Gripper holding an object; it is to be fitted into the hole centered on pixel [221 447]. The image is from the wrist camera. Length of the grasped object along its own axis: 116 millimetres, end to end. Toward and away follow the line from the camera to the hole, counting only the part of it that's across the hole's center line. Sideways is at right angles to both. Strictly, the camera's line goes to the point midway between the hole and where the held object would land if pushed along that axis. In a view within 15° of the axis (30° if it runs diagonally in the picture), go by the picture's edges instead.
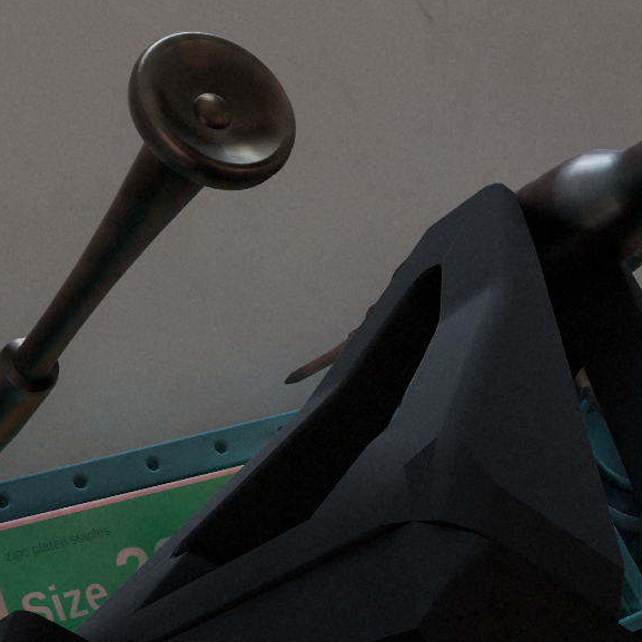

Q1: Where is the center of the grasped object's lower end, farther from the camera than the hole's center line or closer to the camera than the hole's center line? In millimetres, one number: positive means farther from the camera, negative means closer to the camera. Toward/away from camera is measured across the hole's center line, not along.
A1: -7.9

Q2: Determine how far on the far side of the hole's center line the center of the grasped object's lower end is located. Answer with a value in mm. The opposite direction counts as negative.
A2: -7.9

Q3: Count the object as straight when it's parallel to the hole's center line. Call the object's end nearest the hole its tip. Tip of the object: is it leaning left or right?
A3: Left.

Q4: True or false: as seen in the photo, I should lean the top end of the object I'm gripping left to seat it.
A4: True

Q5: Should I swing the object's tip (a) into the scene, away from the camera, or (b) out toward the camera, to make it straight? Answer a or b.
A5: b

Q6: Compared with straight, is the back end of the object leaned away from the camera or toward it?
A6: Toward the camera

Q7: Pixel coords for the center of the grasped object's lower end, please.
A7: (285, 382)

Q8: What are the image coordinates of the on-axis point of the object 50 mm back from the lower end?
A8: (477, 275)

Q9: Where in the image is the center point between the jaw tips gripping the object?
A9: (523, 237)

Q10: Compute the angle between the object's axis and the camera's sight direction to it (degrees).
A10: 38 degrees

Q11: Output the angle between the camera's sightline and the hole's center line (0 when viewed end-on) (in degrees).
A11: 35 degrees

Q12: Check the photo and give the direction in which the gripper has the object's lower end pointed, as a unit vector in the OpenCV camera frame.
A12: [-0.56, 0.32, 0.76]

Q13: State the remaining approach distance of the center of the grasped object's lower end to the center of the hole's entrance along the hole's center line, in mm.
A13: 37.6 mm

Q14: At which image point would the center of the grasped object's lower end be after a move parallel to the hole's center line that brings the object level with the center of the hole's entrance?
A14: (205, 478)

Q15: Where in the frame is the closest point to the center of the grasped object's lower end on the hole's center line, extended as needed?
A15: (301, 349)

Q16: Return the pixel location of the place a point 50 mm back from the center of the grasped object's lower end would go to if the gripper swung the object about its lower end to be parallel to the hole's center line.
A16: (430, 208)
